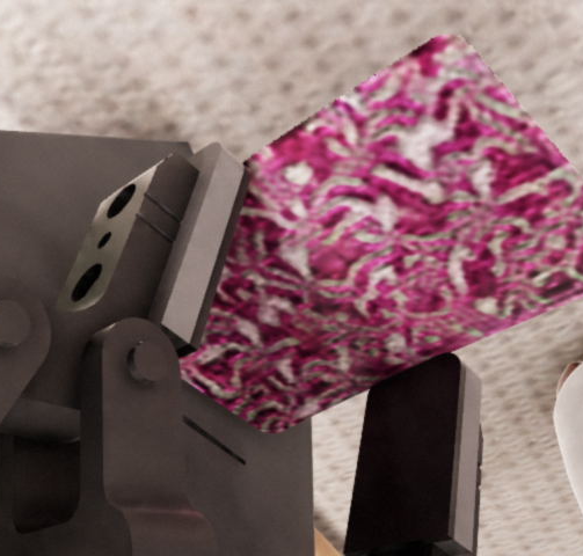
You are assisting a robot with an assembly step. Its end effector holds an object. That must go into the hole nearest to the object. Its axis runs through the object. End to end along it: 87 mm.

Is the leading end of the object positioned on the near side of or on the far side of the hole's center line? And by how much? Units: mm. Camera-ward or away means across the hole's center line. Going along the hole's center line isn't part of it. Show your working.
Leading end at (173, 370), hole at (150, 394)
Gap along the axis ≈ 2.9 mm
Pushed straight in, it lands at (162, 376)
Its miss has a component of 18.7 px to the far side
Scale that way ≈ 2.89 px/mm
Offset = 18.7 / 2.89 = 6.5 mm
Answer: 6.5 mm to the far side
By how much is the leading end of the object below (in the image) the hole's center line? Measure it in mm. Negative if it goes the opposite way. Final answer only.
-1.9
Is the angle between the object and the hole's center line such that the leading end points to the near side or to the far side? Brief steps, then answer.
Leading end at (173, 370)
50 mm back along its center line: (368, 265)
If it were straight, that would be at (378, 253)
The difference has a component of 12.8 px to the near side
At about 1.89 px/mm, that's 12.8 / 1.89 = 6.8 mm
Its tail end leans asin(6.8 / 50) = 8° that way, so its leading end points to the far side
Answer: Far side
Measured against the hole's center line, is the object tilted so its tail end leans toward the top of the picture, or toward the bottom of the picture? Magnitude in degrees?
1° down
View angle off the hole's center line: 54°
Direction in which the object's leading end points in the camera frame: [-0.71, 0.42, 0.57]
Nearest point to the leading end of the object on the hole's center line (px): (161, 388)
